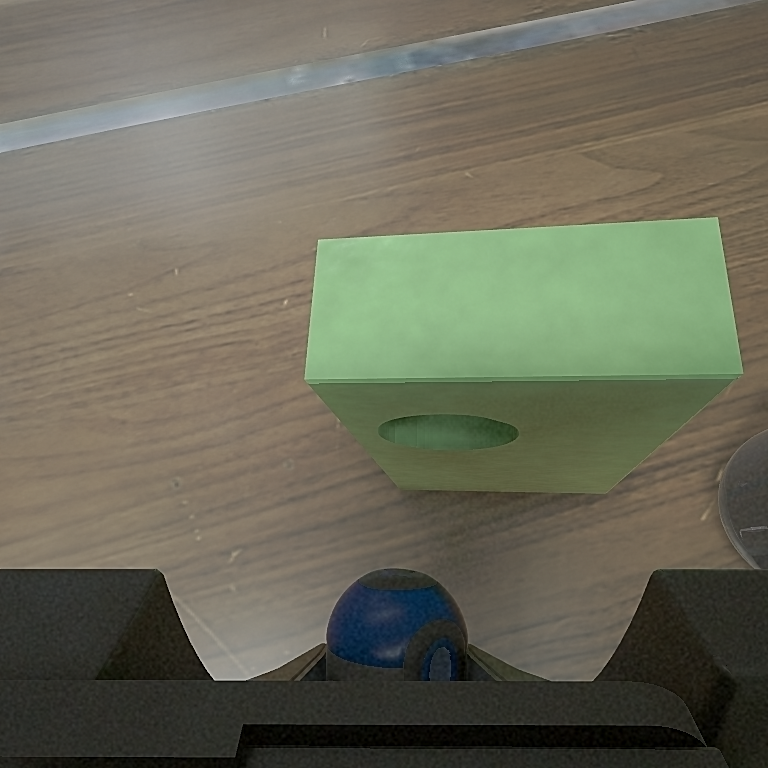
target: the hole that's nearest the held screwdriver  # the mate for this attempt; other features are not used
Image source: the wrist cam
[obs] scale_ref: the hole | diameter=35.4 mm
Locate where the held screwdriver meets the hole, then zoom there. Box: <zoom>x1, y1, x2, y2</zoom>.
<zoom>290, 370, 670, 750</zoom>
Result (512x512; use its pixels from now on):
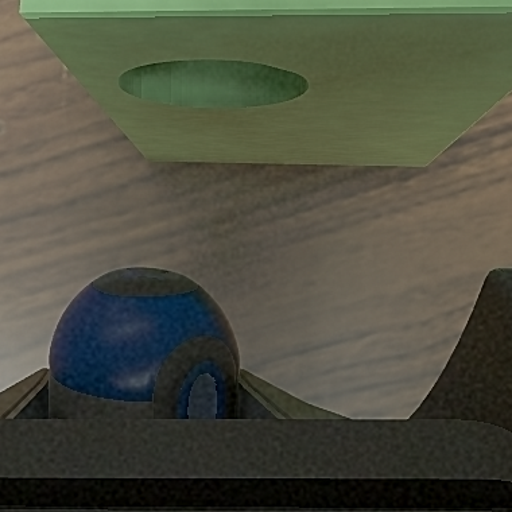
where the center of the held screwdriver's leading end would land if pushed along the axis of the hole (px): [153, 89]
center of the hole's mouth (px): [211, 86]
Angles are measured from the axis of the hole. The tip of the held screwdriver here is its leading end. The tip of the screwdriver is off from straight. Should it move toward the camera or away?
away
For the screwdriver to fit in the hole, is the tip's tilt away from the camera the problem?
No
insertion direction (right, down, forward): [0.05, -0.94, 0.33]
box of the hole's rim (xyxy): [117, 59, 308, 107]
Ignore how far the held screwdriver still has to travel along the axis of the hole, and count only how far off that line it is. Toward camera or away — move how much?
3.6 mm toward the camera.
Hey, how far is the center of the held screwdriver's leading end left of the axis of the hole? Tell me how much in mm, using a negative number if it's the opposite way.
11.1
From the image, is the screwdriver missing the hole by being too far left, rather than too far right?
Yes
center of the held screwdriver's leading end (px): [146, 272]
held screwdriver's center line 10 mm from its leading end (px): [144, 329]
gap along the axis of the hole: 33.7 mm
